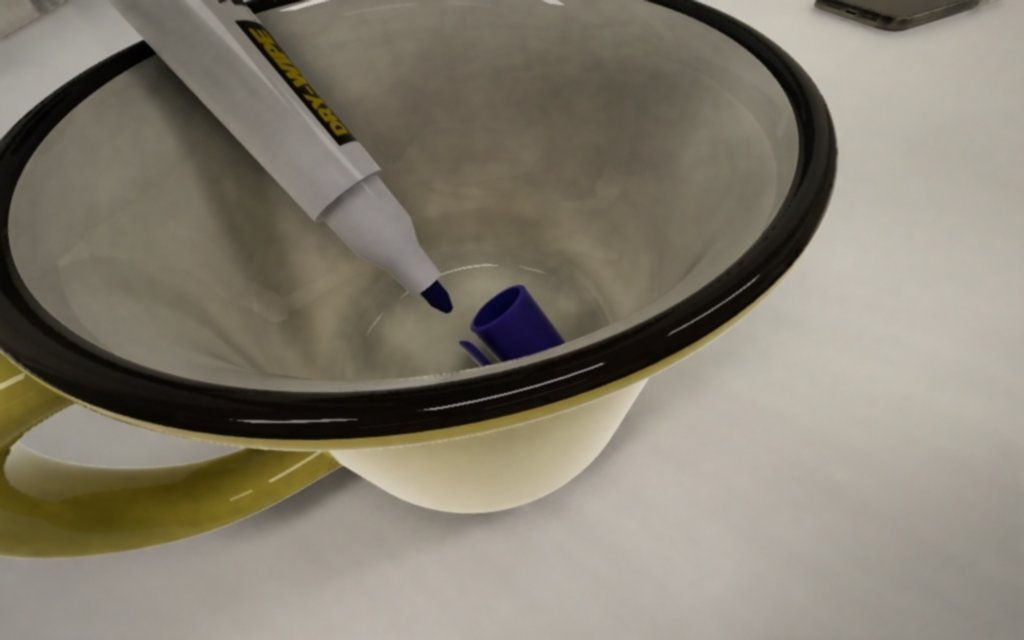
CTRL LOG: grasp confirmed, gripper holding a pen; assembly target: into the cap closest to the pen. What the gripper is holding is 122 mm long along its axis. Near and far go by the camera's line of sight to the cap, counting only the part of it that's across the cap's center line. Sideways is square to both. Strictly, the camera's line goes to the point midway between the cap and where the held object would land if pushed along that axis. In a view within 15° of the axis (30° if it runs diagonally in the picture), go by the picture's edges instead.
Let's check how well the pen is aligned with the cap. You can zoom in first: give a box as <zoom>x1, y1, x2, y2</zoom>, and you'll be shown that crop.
<zoom>340, 160, 630, 450</zoom>
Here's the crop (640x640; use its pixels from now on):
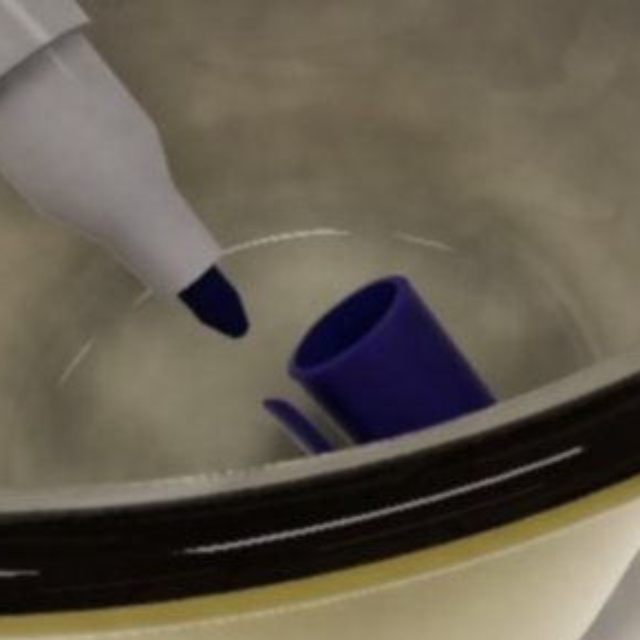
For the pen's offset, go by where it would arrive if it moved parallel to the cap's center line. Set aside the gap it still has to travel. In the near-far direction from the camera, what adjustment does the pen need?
Move it farther from the camera.
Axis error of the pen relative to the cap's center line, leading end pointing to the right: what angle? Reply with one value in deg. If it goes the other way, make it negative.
0
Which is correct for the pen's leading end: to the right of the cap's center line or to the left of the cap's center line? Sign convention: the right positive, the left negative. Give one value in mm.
-8
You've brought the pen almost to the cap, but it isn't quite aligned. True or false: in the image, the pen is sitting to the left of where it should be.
True
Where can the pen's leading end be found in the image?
(244, 335)
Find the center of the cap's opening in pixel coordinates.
(345, 324)
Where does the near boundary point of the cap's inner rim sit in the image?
(361, 338)
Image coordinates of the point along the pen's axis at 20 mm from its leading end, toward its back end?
(94, 164)
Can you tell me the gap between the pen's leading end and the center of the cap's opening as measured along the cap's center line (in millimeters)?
7 mm
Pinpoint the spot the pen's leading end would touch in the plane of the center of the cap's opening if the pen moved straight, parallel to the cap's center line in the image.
(288, 385)
